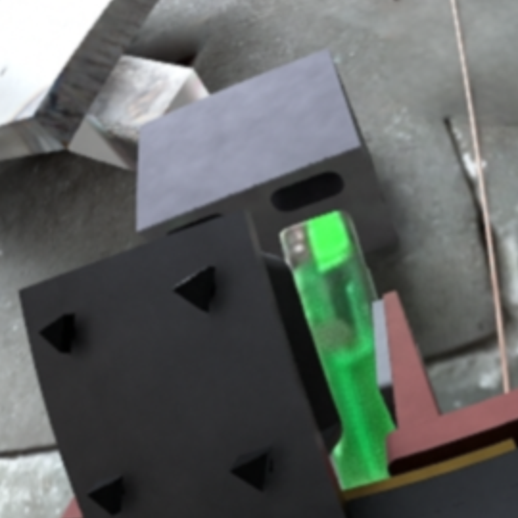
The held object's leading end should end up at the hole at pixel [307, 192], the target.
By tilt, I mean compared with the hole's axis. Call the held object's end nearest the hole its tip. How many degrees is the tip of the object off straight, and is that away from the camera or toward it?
7.4°, toward the camera
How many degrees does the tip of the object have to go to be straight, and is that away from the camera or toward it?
7.4°, away from the camera
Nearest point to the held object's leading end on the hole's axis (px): (322, 253)
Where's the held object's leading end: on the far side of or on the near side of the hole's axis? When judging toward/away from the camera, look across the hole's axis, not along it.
Near side
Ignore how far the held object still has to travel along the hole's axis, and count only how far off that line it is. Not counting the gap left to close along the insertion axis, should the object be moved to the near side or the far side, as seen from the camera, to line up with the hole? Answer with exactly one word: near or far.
far
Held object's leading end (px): (315, 226)
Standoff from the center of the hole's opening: 25.5 mm
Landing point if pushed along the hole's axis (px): (300, 163)
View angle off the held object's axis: 63.2°
